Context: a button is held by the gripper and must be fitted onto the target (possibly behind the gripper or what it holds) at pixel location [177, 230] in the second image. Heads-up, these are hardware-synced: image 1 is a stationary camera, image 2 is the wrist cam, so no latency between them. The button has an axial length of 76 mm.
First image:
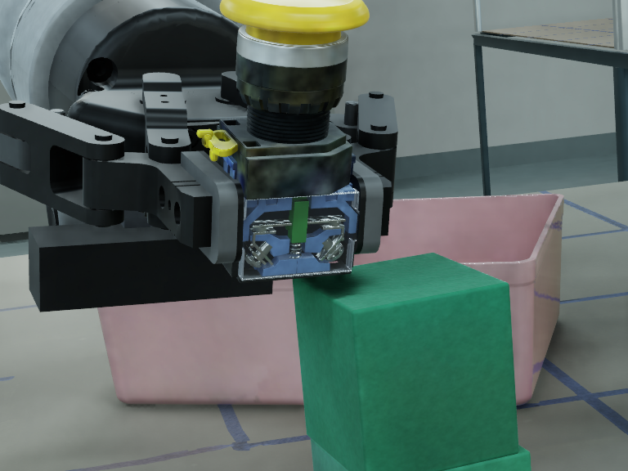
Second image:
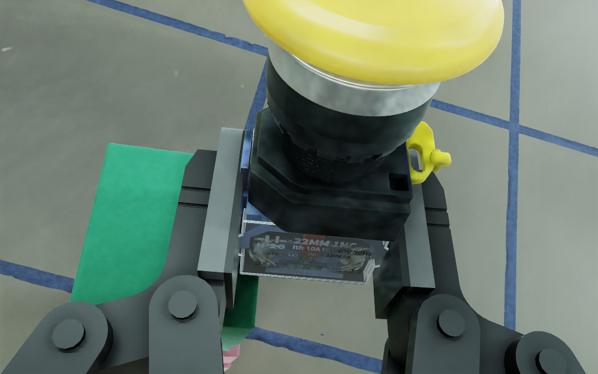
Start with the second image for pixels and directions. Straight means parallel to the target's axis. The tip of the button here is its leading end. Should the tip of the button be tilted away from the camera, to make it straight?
Yes

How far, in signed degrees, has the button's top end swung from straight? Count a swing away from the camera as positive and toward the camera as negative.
+12.2°

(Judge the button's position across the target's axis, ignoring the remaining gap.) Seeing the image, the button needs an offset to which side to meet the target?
The left

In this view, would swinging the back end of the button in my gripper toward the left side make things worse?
Yes

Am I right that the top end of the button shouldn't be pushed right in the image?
No

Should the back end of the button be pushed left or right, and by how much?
Right, 6.1°
